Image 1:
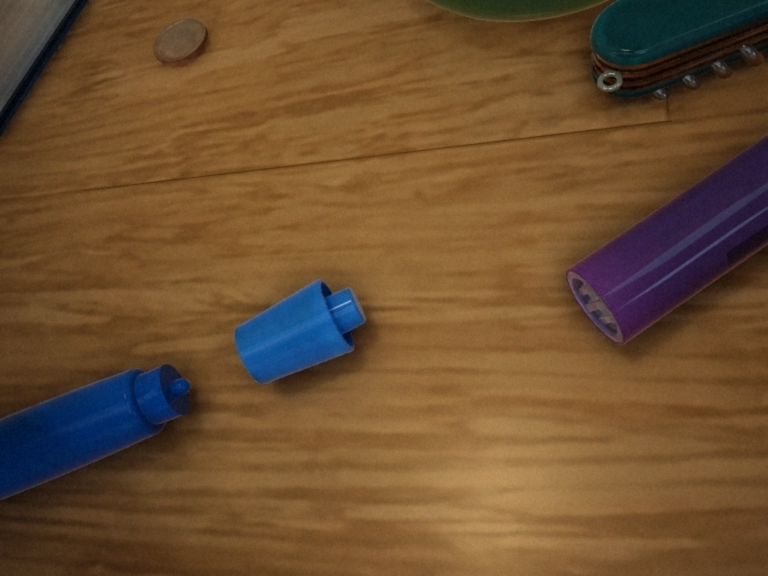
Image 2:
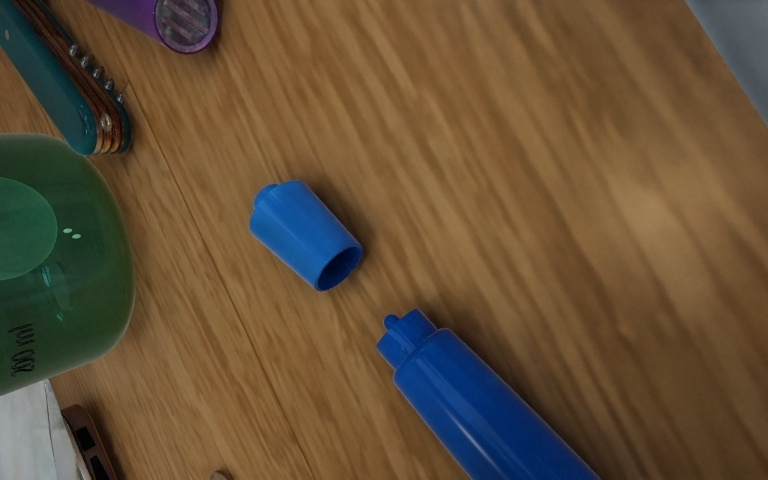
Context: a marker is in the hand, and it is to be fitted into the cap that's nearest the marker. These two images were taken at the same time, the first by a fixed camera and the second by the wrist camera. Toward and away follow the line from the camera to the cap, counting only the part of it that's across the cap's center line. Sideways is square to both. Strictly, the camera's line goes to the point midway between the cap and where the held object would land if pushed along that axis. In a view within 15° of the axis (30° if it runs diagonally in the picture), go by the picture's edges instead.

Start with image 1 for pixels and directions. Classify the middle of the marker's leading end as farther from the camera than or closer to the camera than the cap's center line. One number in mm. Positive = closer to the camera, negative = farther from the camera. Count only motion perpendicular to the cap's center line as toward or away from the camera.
0
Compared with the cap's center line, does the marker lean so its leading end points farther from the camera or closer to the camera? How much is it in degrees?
2 degrees closer
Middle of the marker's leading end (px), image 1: (189, 383)
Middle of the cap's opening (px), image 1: (250, 355)
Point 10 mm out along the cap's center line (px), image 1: (211, 374)
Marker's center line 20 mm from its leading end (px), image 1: (112, 414)
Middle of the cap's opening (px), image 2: (339, 268)
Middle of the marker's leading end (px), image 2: (386, 316)
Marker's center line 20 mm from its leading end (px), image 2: (451, 388)
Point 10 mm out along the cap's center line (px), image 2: (369, 298)
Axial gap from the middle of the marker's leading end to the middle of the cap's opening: 16 mm
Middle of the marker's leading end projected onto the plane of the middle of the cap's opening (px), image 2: (338, 269)
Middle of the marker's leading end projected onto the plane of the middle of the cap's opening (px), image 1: (249, 354)
